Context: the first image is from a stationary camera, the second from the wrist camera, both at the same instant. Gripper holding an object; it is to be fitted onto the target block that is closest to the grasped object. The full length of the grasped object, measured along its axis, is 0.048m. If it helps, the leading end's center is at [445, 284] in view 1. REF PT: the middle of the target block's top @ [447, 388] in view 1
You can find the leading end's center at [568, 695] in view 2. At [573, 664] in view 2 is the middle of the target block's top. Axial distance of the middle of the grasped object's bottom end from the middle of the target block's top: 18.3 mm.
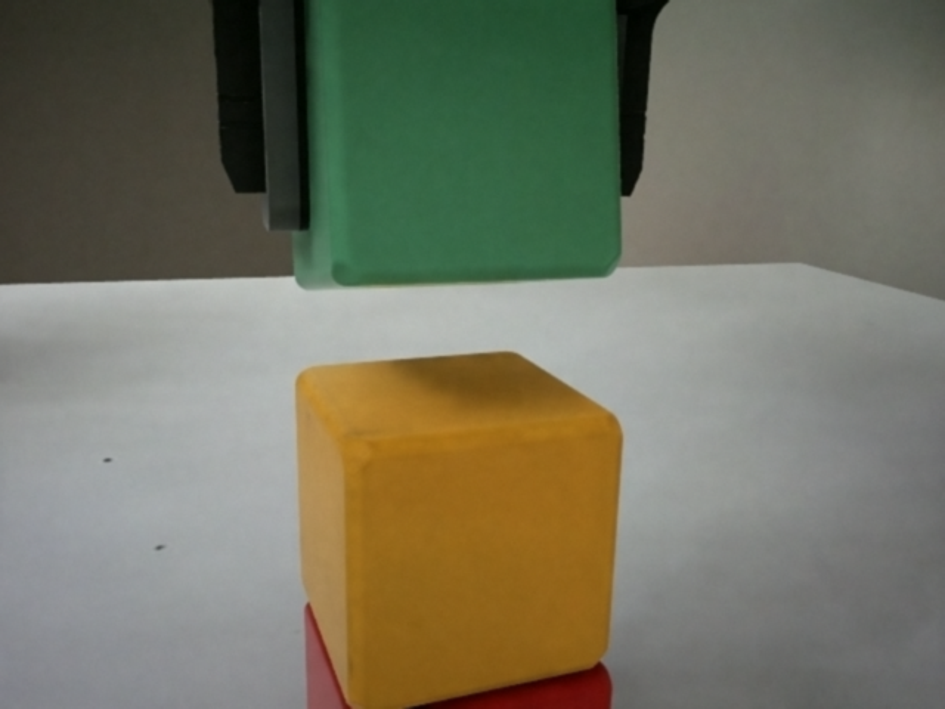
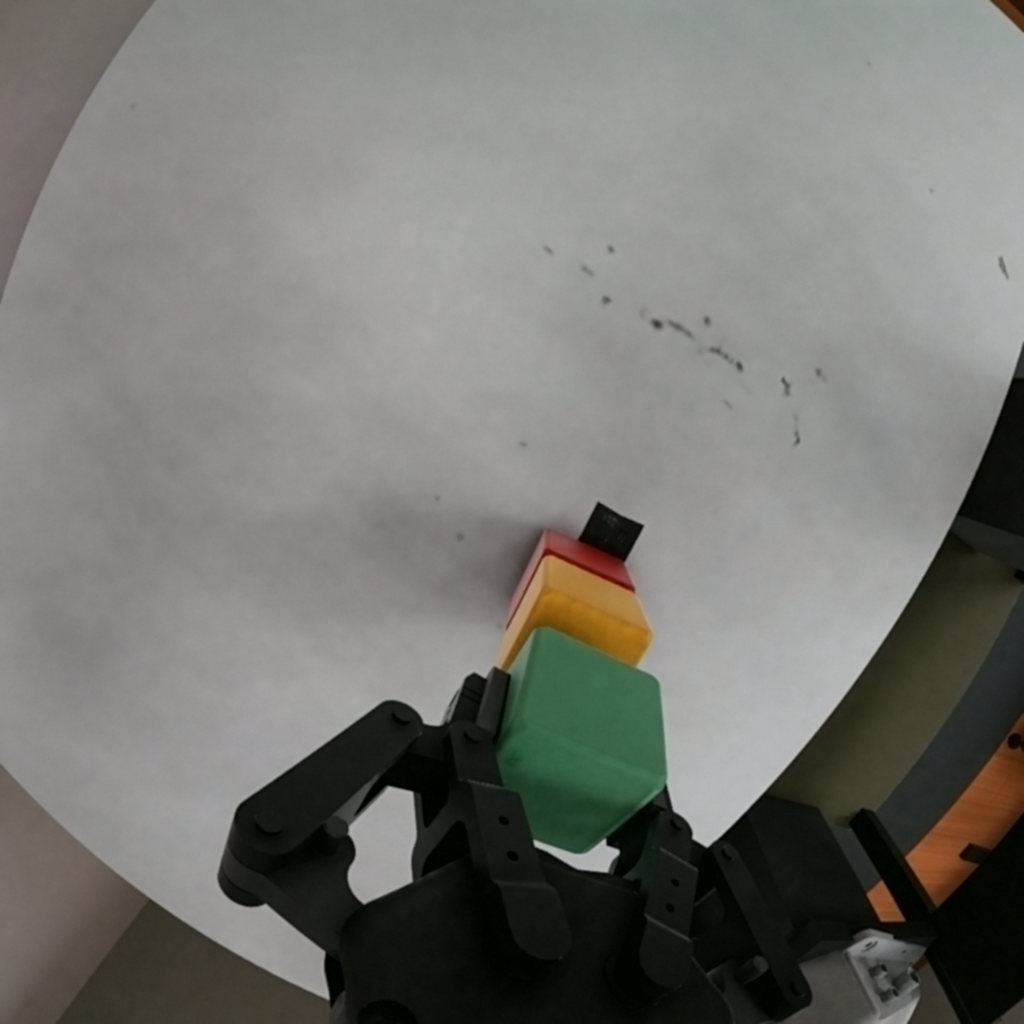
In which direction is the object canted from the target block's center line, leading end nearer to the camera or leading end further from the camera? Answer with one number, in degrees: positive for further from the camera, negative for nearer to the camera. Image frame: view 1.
-11
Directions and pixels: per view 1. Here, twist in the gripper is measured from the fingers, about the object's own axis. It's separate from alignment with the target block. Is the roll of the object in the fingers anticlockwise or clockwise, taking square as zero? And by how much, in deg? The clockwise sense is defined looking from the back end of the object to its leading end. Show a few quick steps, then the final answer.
Across its leading end, its midline runs from [312, 289] to [565, 280]
Square in the fingers, that would run from [312, 289] to [567, 280]
So it's rolled about 2° anticlockwise
Answer: Anticlockwise, 2 deg
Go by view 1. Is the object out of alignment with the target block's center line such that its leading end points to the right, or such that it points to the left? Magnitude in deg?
Right, 3 deg
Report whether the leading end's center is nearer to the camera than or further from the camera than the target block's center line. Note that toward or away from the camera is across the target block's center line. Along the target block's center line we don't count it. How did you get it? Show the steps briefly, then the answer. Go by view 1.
View 1: leading end at [445, 284], target block at [447, 388]
View 2: leading end at [568, 695], target block at [573, 664]
Let g be the gap along the axis, d the offset away from view 1's camera, and s the offset to the right in view 1
s ≈ -0.7 mm
In view 1 it looks 18.5 mm out along the axis: 0.96 g + 0.3 d = 18.5
In view 2 it looks -2.2 mm across the axis (right is positive): -0.76 d - 0.65 s = -2.2
Solving: g = 18.2 mm, d = 3.5 mm
Answer: Further
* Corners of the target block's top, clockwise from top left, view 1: [294, 364], [516, 347], [627, 416], [348, 447]
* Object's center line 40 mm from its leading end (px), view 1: [436, 57]
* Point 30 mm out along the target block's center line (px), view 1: [449, 221]
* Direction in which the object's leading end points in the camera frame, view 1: [0.04, 1.00, 0.07]
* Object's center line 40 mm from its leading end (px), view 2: [556, 781]
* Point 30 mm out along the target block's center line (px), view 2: [575, 705]
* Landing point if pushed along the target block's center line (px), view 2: [567, 671]
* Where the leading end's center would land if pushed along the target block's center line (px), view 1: [443, 382]
